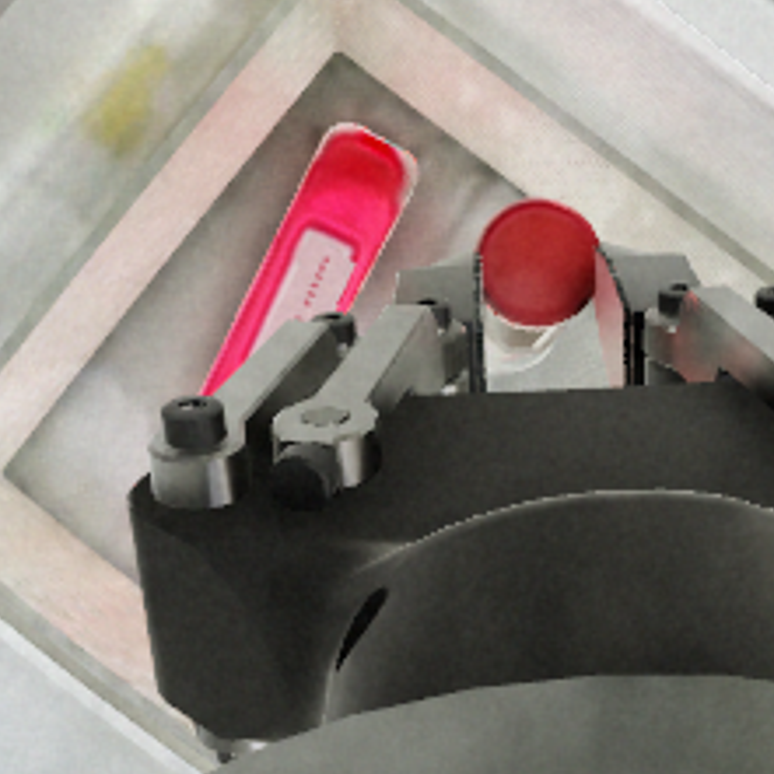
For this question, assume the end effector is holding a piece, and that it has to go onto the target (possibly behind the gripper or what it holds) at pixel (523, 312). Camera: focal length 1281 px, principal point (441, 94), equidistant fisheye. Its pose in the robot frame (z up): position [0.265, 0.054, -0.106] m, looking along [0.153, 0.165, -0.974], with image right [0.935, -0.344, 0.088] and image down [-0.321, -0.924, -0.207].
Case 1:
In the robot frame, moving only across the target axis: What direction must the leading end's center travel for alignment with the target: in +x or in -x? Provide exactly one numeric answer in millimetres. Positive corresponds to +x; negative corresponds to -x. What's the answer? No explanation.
-2.7
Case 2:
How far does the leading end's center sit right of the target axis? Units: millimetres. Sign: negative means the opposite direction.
0.2
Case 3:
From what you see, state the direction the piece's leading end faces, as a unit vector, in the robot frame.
[0.12, -0.06, -0.99]
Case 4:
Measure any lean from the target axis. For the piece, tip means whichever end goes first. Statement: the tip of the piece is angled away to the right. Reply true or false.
true
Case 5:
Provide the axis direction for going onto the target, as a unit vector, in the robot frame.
[0.00, 0.00, -1.00]
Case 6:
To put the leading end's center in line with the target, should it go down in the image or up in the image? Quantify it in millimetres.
Down, 7.4 mm
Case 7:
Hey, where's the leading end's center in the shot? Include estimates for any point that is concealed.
(535, 268)
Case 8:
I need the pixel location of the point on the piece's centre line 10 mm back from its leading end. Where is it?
(537, 263)
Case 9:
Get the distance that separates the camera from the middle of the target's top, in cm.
24.9 cm
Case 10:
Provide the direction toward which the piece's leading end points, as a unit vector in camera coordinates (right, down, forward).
[0.04, 0.22, 0.97]
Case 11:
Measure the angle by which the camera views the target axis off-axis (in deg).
9 degrees
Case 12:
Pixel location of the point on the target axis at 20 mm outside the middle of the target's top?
(540, 307)
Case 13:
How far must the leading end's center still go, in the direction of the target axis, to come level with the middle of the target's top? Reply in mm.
Hard to tell from nearly end-on: roughly 0 to 22 mm. A look from the side would settle it.
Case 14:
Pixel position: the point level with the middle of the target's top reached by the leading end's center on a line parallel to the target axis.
(524, 273)
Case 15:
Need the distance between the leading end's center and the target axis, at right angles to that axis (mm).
7.4 mm
